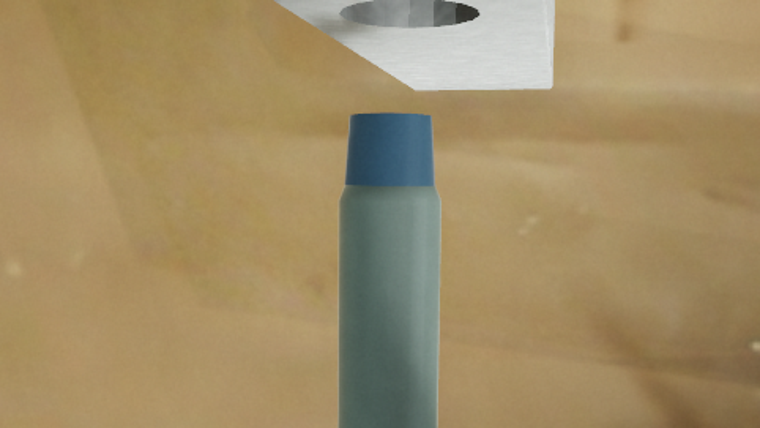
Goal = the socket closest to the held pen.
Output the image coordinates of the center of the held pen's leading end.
(390, 116)

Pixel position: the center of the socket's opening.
(409, 14)

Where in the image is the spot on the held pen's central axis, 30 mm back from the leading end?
(388, 343)

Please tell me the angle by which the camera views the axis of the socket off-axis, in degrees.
78.4 degrees

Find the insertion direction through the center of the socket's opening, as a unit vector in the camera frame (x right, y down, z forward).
[0.01, -1.00, -0.06]

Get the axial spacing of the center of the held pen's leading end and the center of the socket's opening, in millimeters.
12.9 mm

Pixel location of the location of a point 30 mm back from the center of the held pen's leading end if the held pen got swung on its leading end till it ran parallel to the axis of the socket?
(387, 344)

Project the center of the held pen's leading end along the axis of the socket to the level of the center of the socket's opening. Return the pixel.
(391, 15)

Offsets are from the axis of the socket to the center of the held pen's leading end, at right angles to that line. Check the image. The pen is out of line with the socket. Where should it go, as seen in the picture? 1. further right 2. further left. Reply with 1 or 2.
1

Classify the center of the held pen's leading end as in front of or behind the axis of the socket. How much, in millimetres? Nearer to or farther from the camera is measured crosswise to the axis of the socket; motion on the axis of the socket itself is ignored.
Behind, 0.5 mm

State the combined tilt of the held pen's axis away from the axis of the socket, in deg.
0.3 degrees
